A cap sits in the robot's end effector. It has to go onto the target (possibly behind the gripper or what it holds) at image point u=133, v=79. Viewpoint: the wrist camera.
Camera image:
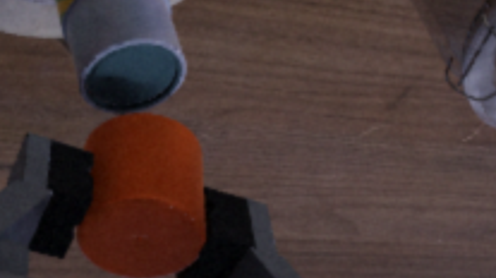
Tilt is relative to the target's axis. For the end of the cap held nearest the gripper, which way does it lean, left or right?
left

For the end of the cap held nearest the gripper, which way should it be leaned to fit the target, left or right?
right

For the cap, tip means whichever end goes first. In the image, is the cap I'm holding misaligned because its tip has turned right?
Yes

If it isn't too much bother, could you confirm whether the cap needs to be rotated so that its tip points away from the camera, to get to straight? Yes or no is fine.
No

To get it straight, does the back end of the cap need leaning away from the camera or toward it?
Away from the camera

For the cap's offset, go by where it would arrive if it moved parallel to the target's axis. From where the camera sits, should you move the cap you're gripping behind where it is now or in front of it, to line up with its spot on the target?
In front

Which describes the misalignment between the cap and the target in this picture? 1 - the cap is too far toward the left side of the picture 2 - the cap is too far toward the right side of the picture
1

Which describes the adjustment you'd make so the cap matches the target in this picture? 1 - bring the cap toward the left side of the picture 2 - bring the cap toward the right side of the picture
2
